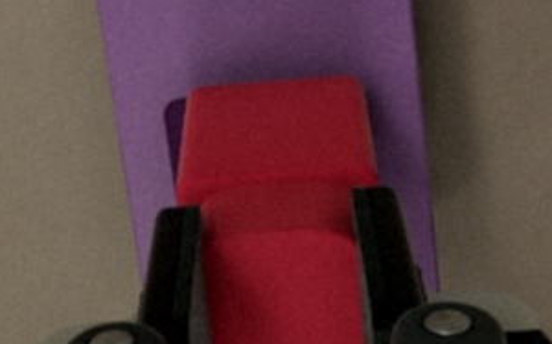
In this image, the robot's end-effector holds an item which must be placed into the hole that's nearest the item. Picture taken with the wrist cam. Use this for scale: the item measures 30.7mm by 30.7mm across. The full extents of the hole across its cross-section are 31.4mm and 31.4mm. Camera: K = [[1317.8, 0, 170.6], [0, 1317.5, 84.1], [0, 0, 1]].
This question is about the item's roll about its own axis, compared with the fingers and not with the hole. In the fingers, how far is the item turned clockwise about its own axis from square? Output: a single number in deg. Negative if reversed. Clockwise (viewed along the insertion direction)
0
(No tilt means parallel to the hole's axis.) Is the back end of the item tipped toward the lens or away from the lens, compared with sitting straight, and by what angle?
Away from the lens, 6°
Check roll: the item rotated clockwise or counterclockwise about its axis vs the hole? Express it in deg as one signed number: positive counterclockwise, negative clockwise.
-2
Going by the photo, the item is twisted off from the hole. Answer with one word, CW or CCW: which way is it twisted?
CW
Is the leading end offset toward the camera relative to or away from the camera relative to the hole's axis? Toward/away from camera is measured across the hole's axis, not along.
toward
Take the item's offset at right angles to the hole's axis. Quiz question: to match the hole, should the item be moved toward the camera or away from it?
Away from it
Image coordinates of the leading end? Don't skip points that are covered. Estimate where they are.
(280, 160)
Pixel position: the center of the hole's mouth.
(259, 174)
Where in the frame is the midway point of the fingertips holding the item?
(280, 256)
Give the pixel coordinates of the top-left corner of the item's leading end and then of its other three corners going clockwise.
(185, 86), (362, 72), (372, 232), (202, 243)
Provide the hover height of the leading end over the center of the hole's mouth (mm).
4 mm
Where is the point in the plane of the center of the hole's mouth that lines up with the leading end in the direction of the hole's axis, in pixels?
(280, 154)
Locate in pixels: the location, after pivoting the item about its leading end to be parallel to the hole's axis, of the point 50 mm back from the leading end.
(278, 271)
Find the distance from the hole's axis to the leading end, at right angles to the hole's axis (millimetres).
5 mm
